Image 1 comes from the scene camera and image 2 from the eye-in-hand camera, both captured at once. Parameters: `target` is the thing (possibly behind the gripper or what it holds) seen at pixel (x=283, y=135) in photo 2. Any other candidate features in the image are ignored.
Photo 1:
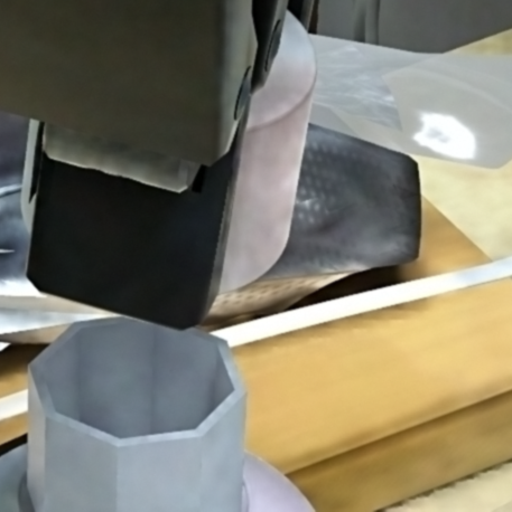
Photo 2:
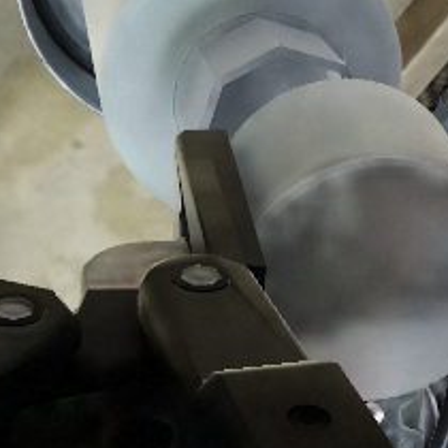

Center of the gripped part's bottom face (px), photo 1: (155, 214)
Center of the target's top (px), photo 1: (137, 377)
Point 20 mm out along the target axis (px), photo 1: (141, 246)
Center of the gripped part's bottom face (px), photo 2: (334, 192)
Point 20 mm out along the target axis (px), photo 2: (309, 178)
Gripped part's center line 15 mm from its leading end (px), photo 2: (356, 245)
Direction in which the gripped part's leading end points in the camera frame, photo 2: [-0.01, -0.45, 0.89]
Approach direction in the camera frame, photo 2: [-0.04, -0.36, 0.93]
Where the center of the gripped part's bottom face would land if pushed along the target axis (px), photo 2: (300, 140)
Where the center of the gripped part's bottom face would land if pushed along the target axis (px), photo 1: (150, 366)

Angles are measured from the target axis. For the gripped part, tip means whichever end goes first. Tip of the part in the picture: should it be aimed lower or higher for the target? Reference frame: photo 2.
lower

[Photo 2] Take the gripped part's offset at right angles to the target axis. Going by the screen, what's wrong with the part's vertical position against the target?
It's low

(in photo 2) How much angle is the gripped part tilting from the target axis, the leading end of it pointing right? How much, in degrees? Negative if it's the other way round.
1

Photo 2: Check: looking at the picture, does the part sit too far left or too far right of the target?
Too far right

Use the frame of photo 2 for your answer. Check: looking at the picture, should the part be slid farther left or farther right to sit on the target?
Farther left

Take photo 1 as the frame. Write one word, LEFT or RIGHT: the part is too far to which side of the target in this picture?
RIGHT

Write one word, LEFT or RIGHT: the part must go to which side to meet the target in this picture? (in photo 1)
LEFT

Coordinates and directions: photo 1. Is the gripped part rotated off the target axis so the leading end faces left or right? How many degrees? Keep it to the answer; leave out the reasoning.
5 deg left
